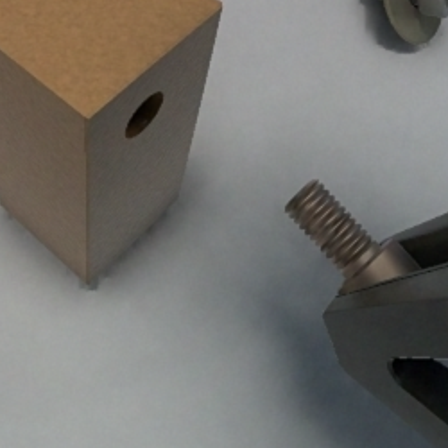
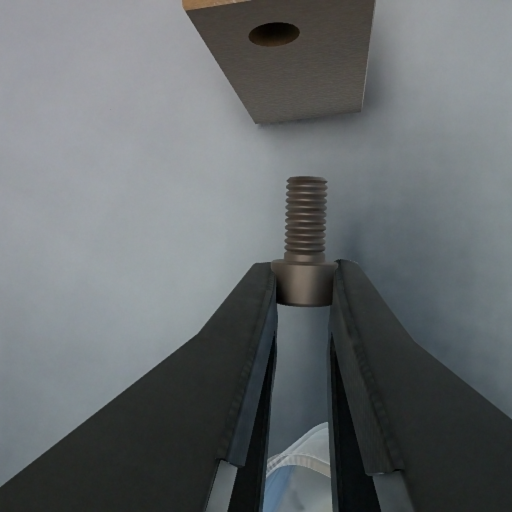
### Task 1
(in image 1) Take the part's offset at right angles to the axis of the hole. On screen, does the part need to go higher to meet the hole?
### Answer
No
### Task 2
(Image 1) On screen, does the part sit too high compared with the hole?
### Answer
Yes
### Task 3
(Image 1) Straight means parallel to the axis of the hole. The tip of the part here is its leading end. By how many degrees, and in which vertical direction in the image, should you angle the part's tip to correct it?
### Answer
7° down
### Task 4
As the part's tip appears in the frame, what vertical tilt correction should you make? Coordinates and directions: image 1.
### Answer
Tip tilted down
